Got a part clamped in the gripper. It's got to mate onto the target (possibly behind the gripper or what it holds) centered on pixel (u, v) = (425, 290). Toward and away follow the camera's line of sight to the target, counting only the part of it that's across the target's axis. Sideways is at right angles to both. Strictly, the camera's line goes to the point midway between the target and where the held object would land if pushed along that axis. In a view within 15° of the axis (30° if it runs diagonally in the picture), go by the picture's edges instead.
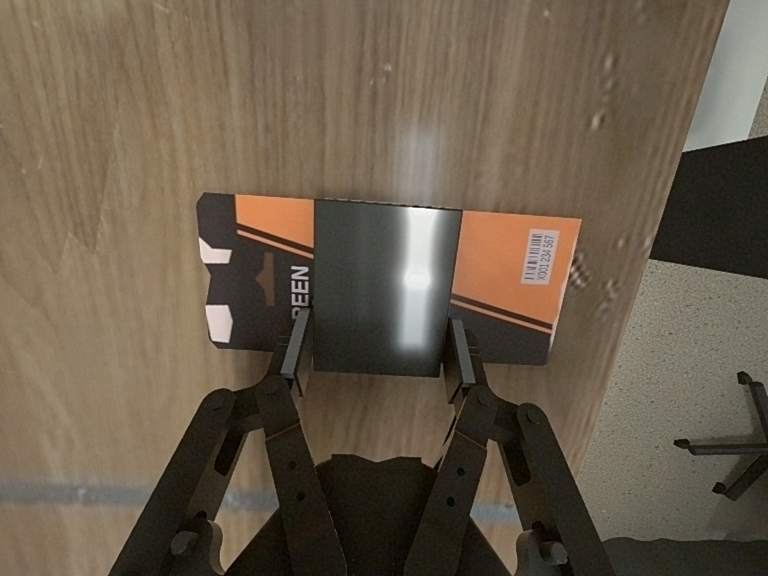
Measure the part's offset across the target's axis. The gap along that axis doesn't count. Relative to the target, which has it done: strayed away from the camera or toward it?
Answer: toward
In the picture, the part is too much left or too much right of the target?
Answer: Too much left
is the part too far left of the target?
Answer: yes
